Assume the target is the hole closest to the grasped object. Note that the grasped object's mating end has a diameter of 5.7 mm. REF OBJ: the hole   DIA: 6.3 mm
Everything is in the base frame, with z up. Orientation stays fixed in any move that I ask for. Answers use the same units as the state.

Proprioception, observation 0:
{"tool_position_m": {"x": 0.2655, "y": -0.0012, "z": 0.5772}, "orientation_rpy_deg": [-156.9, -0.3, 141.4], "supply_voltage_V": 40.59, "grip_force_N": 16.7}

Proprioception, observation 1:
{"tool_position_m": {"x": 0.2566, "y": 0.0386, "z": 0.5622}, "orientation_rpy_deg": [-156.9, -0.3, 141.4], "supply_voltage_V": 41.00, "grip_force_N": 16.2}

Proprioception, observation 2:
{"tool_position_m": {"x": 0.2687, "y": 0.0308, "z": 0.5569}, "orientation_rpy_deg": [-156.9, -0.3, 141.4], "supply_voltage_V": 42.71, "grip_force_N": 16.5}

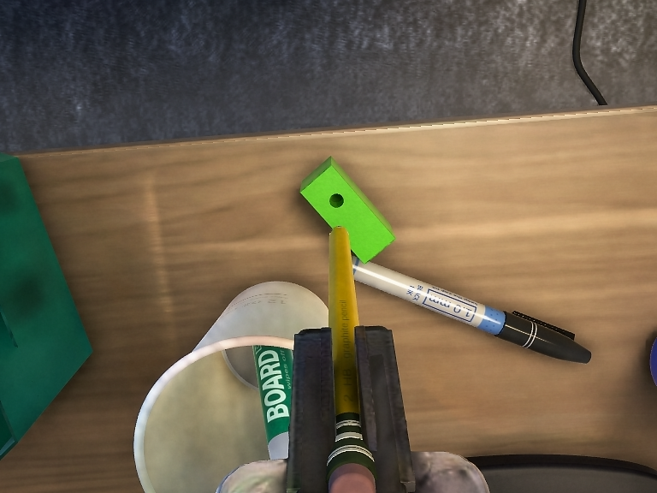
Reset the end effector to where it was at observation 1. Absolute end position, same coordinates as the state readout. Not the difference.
{"x": 0.2566, "y": 0.0386, "z": 0.5622}
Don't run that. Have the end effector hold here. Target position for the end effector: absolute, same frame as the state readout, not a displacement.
{"x": 0.2687, "y": 0.0308, "z": 0.5569}
